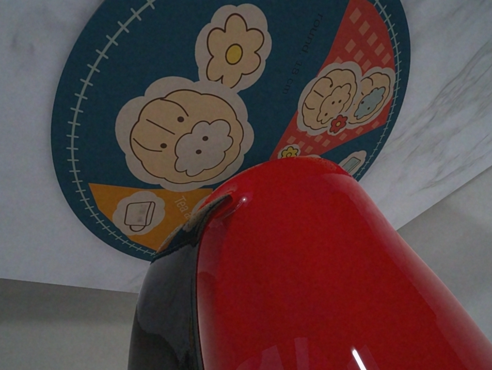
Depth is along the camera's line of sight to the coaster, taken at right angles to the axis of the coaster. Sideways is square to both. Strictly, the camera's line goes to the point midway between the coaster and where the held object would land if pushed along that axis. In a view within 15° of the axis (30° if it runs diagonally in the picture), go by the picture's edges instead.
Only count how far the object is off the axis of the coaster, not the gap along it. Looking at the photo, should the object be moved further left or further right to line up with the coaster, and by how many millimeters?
Further right, 10 mm

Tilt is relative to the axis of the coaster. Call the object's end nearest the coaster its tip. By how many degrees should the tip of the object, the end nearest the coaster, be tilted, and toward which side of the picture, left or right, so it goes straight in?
5.3° to the left

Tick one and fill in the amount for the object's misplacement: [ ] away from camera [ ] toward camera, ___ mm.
Away from camera, 7 mm

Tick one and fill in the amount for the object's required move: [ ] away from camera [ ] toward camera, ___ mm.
Toward camera, 7 mm
